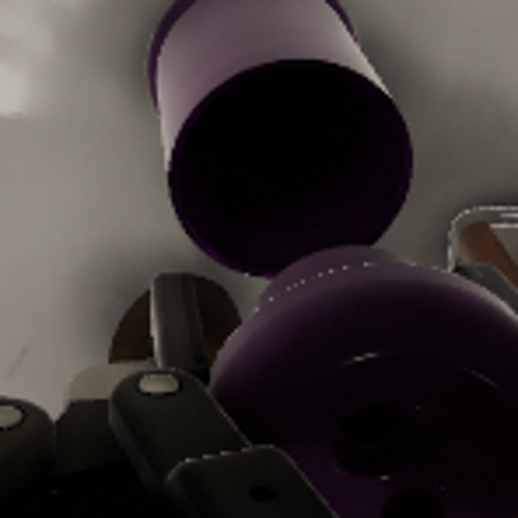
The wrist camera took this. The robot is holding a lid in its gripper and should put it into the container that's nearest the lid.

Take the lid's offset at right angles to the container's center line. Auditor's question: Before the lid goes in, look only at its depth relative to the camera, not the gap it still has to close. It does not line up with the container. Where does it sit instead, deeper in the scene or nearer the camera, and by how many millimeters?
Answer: Deeper in the scene, 10.0 mm
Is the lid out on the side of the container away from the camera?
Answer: Yes
